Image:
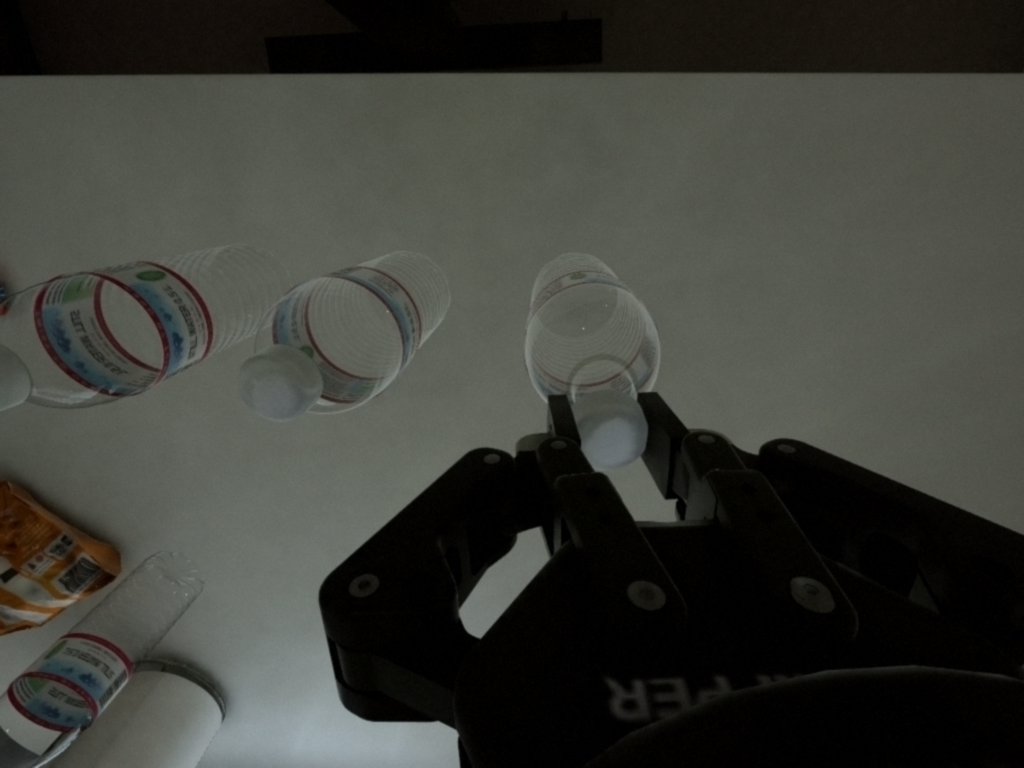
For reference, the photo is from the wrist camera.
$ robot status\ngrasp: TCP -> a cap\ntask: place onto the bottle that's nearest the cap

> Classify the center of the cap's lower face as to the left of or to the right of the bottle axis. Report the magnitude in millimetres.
left, 3 mm

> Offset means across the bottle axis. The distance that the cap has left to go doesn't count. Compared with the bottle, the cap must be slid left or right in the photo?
Right

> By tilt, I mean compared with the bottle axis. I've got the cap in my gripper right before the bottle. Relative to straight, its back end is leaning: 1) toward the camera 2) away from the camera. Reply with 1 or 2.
2

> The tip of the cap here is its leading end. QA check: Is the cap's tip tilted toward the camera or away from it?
The tip is tilted 8.5° toward the camera.

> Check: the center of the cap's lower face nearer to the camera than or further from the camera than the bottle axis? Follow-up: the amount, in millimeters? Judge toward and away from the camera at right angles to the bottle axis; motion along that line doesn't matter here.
further, 7 mm

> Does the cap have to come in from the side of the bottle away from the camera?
Yes

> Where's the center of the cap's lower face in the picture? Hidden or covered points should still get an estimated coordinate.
(603, 422)

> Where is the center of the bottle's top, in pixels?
(605, 400)

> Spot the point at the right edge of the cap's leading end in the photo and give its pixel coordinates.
(642, 411)

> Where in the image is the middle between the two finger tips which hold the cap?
(600, 416)

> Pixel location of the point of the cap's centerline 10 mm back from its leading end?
(608, 439)

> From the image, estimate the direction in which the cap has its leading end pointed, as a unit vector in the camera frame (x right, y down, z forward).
[-0.01, -0.50, 0.86]

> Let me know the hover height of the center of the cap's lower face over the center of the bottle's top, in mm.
3 mm

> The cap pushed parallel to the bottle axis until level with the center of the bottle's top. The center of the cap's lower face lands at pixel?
(602, 418)

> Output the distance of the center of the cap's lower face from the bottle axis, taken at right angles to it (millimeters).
7 mm
